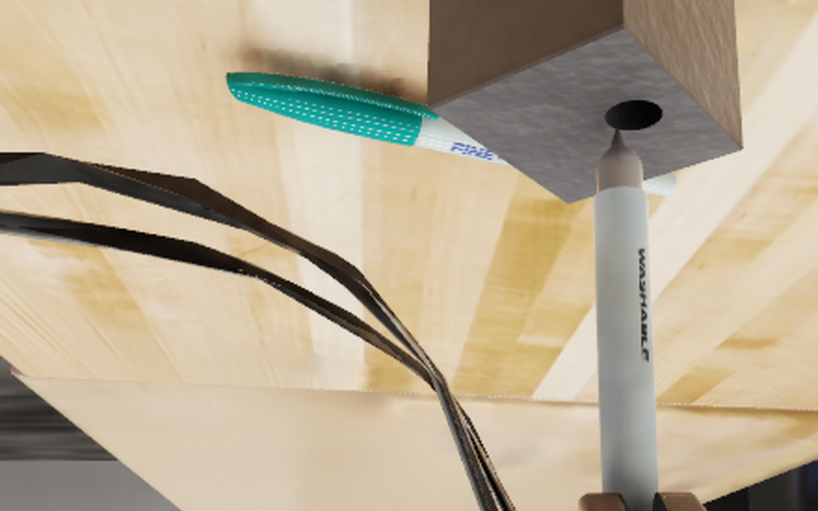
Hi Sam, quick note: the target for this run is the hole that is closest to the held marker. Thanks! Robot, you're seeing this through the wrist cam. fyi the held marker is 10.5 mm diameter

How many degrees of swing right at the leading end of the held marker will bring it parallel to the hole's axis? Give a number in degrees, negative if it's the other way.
0
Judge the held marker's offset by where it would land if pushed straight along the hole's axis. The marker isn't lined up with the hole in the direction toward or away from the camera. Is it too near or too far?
Too far
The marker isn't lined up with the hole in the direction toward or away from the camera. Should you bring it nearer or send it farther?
Nearer
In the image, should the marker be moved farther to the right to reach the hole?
Yes
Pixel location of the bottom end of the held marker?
[617, 129]
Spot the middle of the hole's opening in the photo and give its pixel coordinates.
[633, 115]
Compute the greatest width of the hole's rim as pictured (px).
58
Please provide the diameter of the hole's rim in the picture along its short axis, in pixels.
30
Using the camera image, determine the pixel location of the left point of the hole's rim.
[604, 118]
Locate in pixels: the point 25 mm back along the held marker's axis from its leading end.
[621, 248]
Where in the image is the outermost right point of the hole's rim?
[662, 113]
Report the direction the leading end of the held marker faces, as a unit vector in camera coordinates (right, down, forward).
[0.01, -0.97, 0.23]
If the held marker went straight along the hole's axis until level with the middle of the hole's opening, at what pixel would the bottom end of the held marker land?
[617, 122]
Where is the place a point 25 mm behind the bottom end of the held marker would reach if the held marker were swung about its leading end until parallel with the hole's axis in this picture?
[620, 247]
